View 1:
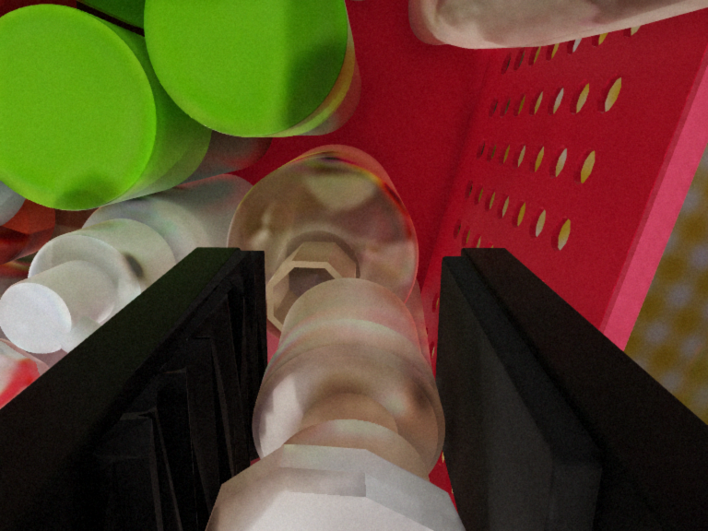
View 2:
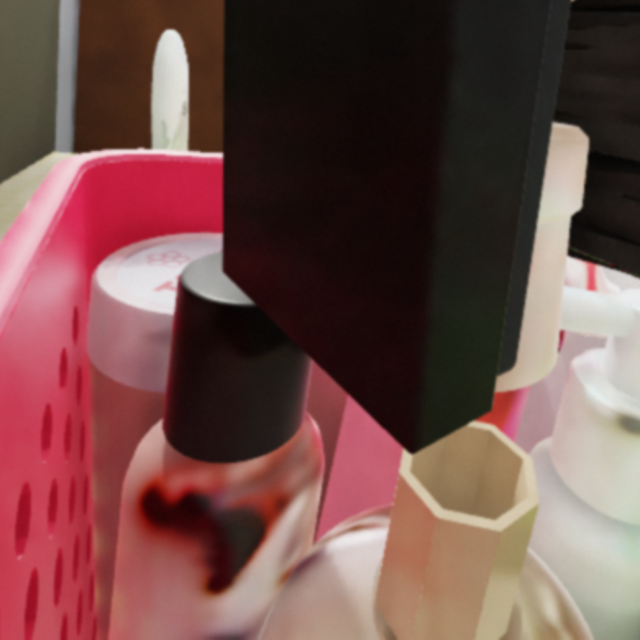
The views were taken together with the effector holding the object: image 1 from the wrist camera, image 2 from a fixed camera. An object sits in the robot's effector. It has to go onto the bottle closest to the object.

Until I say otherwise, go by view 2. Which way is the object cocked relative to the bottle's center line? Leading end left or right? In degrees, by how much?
4 deg right

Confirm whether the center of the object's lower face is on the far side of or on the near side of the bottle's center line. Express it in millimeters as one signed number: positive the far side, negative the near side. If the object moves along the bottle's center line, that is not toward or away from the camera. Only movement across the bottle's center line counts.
-8.3

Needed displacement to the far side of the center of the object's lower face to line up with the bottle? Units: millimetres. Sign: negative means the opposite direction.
8.3

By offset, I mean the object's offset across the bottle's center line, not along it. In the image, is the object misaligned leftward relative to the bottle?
Yes

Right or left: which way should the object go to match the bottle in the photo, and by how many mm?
Right, 5.3 mm

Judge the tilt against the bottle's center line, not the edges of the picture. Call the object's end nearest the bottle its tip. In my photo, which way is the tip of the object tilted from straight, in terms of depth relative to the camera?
Toward the camera

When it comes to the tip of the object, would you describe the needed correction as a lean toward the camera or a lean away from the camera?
Away
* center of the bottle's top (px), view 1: [309, 303]
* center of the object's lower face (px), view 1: [349, 342]
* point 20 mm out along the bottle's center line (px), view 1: [296, 338]
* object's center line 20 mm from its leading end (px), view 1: [344, 407]
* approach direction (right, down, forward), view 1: [0.04, -0.24, 0.97]
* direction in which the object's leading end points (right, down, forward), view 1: [0.02, -0.31, 0.95]
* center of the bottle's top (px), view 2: [468, 464]
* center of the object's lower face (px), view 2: [452, 331]
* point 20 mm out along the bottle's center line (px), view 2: [496, 334]
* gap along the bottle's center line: 23.3 mm
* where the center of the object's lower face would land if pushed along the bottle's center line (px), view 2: [418, 501]
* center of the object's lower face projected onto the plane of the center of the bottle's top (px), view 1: [354, 300]
